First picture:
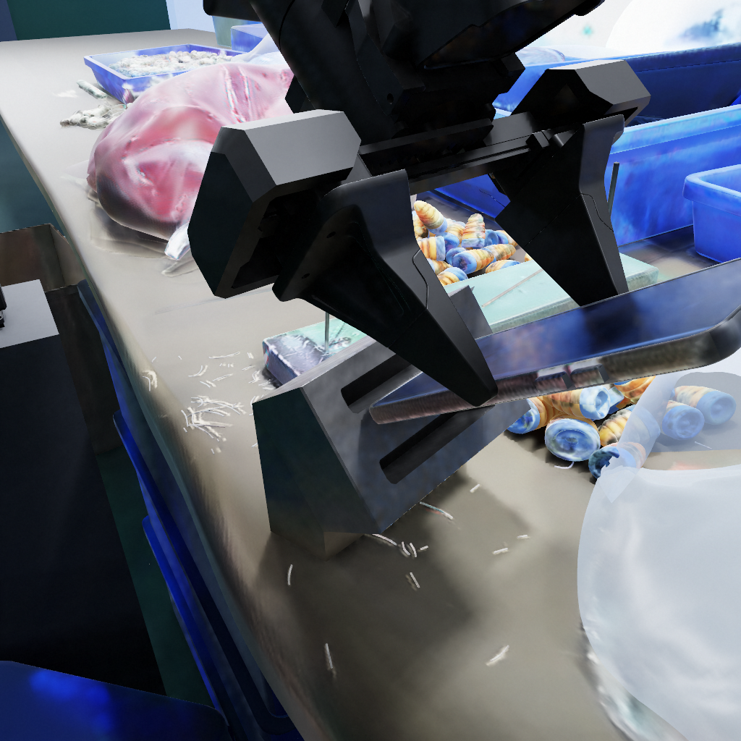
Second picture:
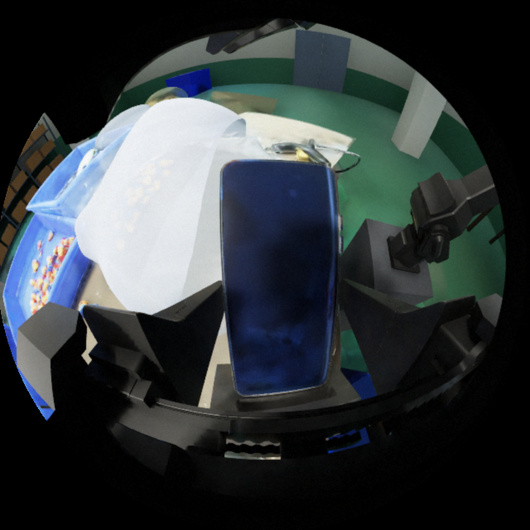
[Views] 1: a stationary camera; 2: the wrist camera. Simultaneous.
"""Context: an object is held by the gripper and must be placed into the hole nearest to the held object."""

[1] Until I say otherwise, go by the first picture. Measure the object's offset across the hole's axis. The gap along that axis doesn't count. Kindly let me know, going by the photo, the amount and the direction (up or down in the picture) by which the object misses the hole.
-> Down, 9.4 mm
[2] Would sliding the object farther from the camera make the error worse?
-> Yes
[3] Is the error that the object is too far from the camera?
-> Yes
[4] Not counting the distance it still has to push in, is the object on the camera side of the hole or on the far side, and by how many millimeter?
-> On the far side, 4.1 mm.
